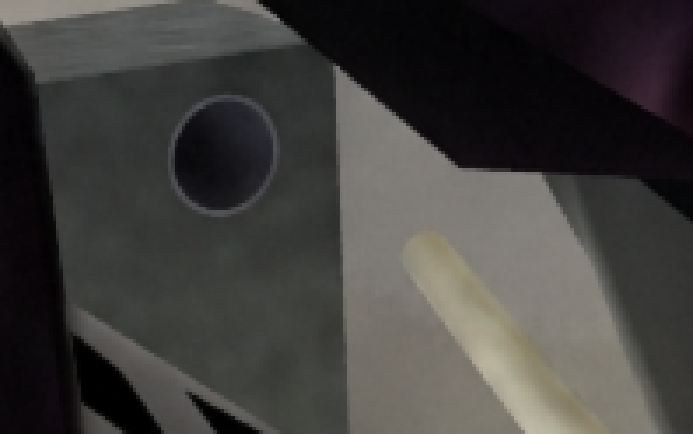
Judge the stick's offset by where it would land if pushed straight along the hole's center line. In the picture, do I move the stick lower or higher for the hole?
Move it higher in the picture.
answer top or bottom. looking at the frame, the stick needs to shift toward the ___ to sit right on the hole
top
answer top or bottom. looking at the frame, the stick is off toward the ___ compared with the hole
bottom
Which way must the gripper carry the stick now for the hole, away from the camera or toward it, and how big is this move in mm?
Toward the camera, 1.2 mm.
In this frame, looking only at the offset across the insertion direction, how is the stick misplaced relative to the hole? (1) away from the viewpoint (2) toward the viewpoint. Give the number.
1
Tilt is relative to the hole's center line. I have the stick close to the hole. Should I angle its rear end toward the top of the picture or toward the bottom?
Top
